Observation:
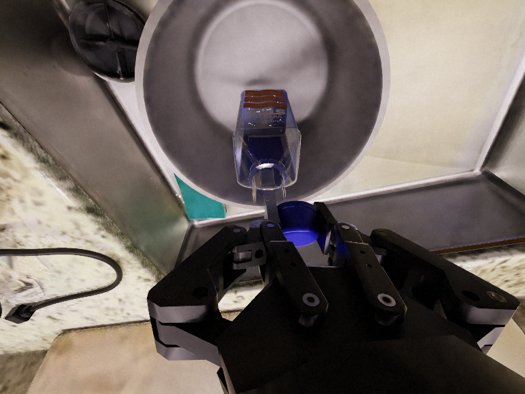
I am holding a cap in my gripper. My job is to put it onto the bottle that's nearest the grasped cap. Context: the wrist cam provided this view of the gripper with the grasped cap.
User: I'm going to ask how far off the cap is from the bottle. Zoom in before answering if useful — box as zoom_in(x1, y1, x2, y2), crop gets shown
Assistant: zoom_in(220, 150, 370, 300)
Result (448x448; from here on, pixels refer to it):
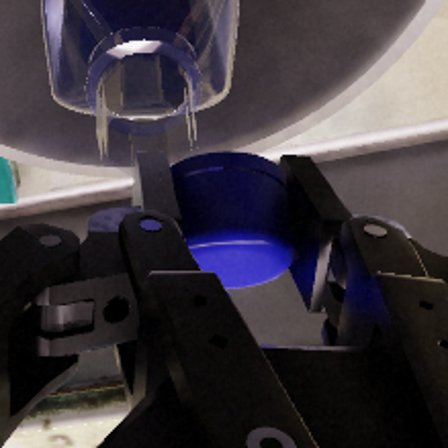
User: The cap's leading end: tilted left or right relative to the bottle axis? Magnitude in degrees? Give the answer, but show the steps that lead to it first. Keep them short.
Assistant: Leading end at (221, 184)
20 mm back along its center line: (227, 259)
If it were straight, that would be at (232, 245)
The difference has a component of 5.7 px left
At about 4.38 px/mm, that's 5.7 / 4.38 = 1.3 mm
Its back end leans asin(1.3 / 20) = 4° that way, so its leading end points right
Answer: right, 4°
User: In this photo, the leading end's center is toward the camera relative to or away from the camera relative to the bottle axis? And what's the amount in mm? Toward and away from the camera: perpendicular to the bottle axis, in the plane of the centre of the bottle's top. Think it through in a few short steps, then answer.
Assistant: Leading end at (221, 184), bottle at (147, 139)
Gap along the axis ≈ 7.8 mm
Pushed straight on, it lands at (217, 164)
Its miss has a component of 32.5 px away from the camera
Scale that way ≈ 2.95 px/mm
Offset = 32.5 / 2.95 = 11.0 mm
Answer: away, 11.0 mm
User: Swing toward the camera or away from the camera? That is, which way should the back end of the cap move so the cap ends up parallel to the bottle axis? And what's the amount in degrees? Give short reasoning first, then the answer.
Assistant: If it were straight, the cap would be seen about 44° from end-on
It's seen about 61° from end-on
Its back end leans 61 - 44 = 17° away from the camera, so its leading end points toward the camera
Answer: toward, 17°
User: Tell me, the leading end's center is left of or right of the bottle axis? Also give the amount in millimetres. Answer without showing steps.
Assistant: right, 16.9 mm
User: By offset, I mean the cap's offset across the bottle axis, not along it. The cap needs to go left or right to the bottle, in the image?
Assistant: Left
